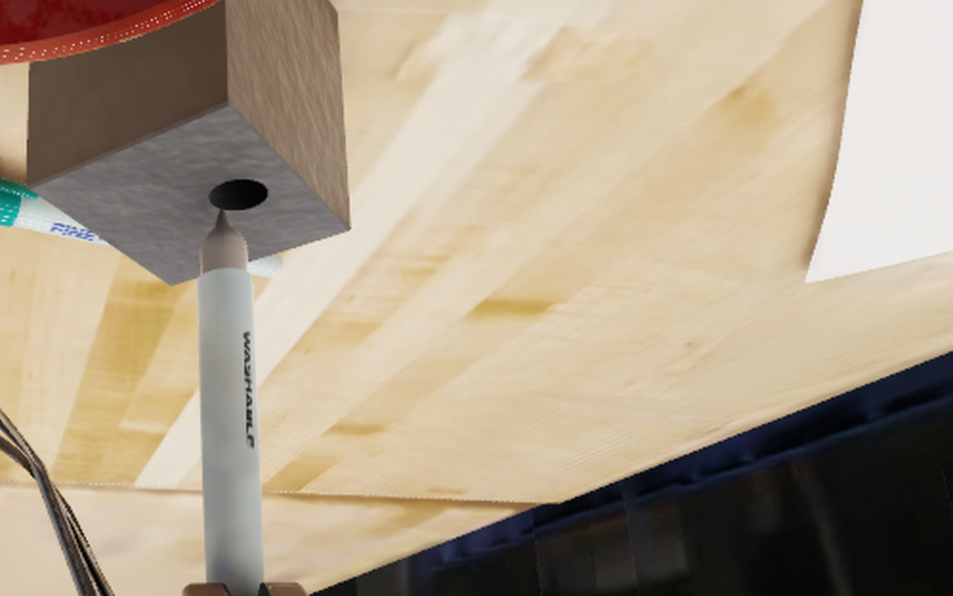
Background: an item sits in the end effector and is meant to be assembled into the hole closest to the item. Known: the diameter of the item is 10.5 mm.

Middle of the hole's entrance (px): (238, 195)
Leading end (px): (221, 209)
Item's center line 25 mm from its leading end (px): (226, 331)
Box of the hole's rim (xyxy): [208, 179, 268, 210]
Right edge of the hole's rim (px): (268, 193)
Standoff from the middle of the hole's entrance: 2 mm
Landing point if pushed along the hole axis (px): (221, 202)
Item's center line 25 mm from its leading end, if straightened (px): (225, 330)
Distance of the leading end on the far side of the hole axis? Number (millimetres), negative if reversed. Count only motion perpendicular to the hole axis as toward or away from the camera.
2
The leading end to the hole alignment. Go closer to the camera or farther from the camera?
Closer
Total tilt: 1 degree
